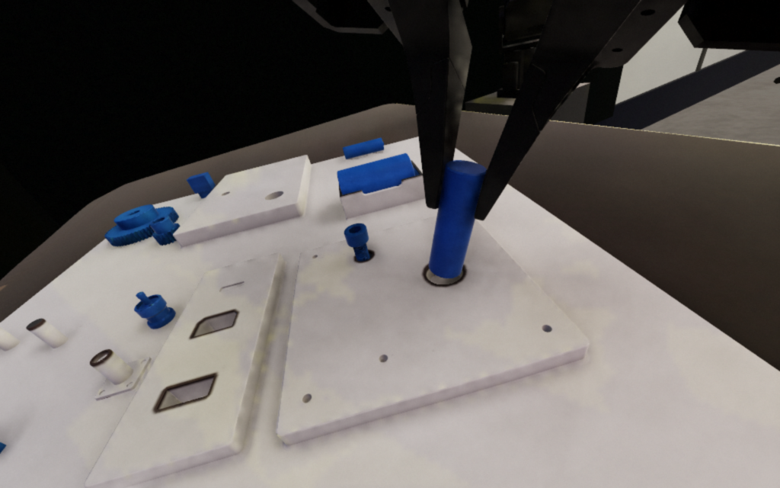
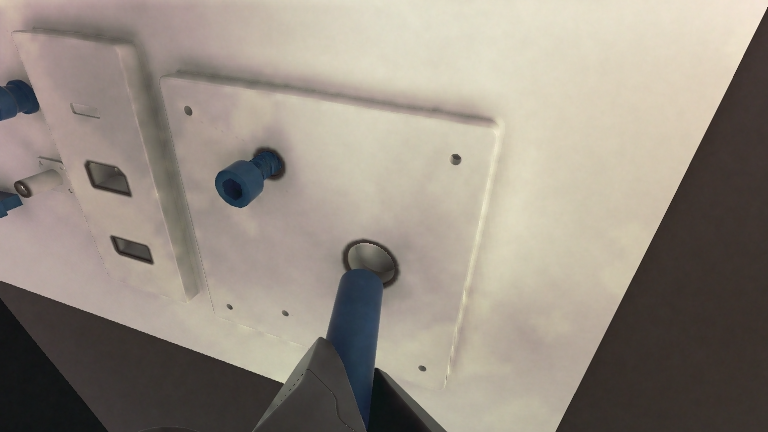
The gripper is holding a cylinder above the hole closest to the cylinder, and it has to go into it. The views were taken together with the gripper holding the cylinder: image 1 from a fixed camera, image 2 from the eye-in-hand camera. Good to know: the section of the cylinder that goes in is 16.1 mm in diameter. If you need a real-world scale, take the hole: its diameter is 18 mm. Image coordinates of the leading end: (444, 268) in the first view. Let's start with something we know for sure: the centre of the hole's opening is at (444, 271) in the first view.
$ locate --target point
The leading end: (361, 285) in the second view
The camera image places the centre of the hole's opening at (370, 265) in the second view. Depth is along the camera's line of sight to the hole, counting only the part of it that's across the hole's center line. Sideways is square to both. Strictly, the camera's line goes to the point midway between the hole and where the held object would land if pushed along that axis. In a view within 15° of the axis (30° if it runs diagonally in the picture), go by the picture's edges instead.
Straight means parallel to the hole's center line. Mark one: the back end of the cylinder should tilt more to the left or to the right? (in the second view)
left
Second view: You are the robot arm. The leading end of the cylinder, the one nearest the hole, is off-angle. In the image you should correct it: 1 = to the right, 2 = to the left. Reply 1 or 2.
1
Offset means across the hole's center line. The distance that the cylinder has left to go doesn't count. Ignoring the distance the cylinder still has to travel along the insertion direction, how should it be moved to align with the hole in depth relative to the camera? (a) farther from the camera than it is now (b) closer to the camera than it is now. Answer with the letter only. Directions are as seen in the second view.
b
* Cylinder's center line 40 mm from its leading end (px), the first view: (461, 189)
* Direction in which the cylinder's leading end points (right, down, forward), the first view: [-0.06, 0.82, 0.57]
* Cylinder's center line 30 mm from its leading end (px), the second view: (348, 358)
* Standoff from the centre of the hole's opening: 6.1 mm
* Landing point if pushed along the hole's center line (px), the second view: (367, 274)
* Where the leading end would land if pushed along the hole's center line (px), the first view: (446, 277)
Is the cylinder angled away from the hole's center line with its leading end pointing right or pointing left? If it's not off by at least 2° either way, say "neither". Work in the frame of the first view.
Left
